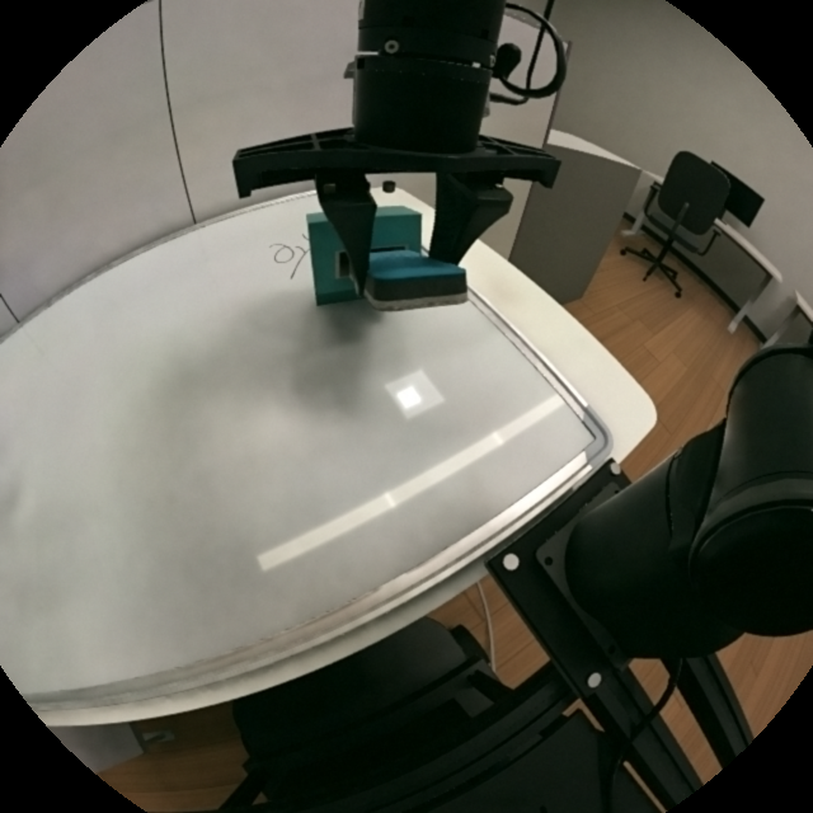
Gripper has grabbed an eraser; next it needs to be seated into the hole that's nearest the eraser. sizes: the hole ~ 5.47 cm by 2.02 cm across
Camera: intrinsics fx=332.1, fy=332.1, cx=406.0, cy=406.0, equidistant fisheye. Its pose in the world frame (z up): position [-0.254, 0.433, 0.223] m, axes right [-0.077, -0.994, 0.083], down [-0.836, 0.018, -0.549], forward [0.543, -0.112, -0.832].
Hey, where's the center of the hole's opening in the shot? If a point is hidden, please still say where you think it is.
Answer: (373, 260)
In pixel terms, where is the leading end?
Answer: (379, 262)
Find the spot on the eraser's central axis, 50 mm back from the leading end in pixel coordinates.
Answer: (396, 272)
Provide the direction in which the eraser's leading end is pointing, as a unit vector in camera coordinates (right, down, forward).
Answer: [-0.29, -0.51, 0.81]
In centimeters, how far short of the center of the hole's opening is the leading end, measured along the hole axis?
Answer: Can't tell exactly from this far: probably 0 to 1.7 cm. A closer look would help.
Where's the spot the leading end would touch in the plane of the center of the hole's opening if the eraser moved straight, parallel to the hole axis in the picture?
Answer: (378, 262)
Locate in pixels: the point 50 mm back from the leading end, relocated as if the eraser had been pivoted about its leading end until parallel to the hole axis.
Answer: (396, 283)
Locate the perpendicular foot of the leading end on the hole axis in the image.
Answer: (373, 261)
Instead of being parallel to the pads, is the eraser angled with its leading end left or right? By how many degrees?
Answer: 0 deg
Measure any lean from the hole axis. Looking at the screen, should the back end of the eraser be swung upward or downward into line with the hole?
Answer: downward
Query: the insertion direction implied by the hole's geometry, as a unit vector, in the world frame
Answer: [0.94, 0.21, -0.26]
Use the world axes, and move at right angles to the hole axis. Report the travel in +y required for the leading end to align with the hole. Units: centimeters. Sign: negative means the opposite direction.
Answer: 0.5
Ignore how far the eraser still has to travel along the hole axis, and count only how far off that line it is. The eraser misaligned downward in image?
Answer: Yes
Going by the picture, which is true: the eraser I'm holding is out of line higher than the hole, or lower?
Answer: lower
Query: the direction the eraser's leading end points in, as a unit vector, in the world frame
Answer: [0.89, 0.19, -0.41]
